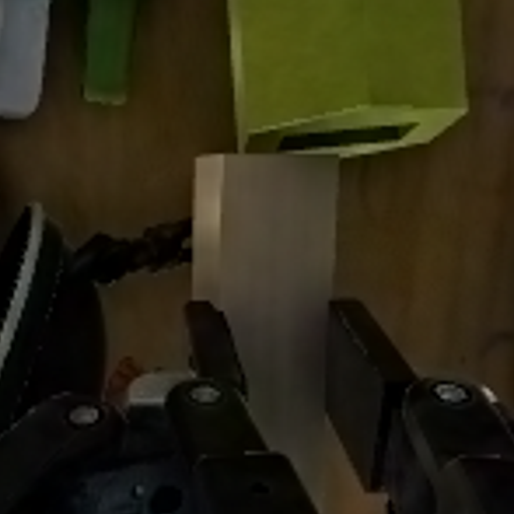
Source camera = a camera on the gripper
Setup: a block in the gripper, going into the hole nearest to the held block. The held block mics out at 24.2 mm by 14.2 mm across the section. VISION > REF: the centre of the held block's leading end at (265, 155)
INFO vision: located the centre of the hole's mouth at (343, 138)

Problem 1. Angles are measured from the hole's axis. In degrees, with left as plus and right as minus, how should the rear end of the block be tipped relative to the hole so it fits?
-6.2°
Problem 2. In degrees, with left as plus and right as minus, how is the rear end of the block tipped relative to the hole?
+6.2°
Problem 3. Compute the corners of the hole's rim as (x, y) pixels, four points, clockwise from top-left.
(283, 135), (420, 122), (399, 140), (275, 152)
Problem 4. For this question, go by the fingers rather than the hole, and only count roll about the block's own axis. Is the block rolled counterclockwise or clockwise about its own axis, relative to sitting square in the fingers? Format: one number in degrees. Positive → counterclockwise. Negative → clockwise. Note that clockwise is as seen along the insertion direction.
-15.1
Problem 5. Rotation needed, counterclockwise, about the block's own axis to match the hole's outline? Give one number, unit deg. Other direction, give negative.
20.0
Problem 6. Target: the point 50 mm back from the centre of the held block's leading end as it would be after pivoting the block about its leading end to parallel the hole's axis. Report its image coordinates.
(282, 408)
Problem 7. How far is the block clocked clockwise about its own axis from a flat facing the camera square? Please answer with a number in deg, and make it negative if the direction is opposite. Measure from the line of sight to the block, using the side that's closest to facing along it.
25.7
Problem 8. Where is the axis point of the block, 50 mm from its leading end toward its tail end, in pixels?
(256, 401)
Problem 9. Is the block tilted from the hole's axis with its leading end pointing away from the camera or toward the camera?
toward
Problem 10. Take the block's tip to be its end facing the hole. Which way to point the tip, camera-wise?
Away from the camera.
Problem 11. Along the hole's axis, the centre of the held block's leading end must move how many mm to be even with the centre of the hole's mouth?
3 mm
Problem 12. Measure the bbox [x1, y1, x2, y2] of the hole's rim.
[275, 122, 420, 152]
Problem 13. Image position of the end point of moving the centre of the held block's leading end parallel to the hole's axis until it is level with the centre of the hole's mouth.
(264, 141)
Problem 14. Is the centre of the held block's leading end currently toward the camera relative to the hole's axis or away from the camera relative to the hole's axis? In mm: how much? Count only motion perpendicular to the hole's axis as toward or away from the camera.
Unclear from this view: somewhere between 12 mm toward and 2 mm away. A closer look or another angle would help.
